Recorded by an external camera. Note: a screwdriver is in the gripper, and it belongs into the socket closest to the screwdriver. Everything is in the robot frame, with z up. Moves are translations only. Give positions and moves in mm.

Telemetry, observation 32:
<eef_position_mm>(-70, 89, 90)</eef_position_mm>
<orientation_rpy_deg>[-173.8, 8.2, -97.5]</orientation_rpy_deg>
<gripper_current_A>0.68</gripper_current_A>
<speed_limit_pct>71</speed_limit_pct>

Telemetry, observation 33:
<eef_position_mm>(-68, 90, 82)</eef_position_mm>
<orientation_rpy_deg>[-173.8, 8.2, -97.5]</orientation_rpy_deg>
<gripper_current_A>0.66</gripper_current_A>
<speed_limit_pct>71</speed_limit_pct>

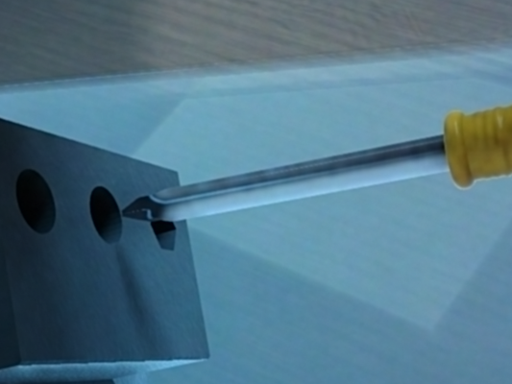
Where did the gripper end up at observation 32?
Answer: (-70, 89, 90)
